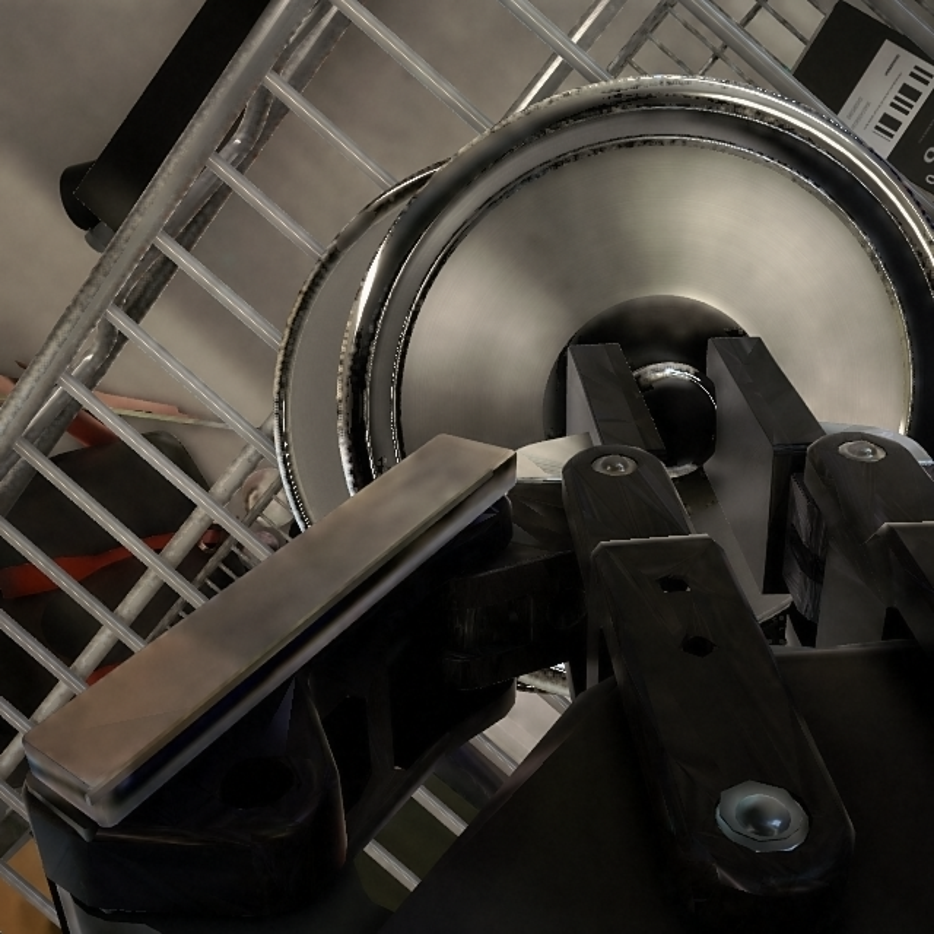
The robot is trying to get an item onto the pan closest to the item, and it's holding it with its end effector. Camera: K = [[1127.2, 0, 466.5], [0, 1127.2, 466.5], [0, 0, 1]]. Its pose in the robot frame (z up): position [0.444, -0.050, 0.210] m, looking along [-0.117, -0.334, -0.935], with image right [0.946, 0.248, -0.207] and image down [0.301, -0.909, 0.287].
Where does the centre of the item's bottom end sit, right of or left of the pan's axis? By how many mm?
15.1 mm right
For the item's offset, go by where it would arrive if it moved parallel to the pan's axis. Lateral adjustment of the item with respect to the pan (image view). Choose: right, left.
Left
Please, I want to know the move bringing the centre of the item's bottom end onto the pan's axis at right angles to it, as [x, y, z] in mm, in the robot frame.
[-16.2, -14.2, 0.0]
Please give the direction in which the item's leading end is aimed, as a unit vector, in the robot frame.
[-0.22, -0.12, -0.97]
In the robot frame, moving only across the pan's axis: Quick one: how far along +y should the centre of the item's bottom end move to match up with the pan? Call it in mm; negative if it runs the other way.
-14.2
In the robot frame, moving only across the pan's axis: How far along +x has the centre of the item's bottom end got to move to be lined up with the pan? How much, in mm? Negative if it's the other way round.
-16.2
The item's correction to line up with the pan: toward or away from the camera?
Away
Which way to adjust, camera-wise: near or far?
Far.
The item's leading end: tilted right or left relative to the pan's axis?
Left
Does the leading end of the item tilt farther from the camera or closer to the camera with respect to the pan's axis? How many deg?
8° farther
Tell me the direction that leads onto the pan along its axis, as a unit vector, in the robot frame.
[0.00, 0.00, -1.00]
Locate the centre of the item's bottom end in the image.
(652, 406)
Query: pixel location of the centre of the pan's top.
(539, 439)
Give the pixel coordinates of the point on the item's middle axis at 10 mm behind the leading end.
(665, 419)
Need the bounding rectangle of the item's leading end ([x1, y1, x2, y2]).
[381, 124, 918, 658]
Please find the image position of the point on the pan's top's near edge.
(648, 160)
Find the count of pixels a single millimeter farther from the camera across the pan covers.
5.5
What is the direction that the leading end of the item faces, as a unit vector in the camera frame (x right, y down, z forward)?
[-0.04, -0.24, 0.97]
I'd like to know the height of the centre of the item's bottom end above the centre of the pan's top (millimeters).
11.0
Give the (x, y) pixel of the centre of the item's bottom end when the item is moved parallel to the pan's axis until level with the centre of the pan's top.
(656, 390)
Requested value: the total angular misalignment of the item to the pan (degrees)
14
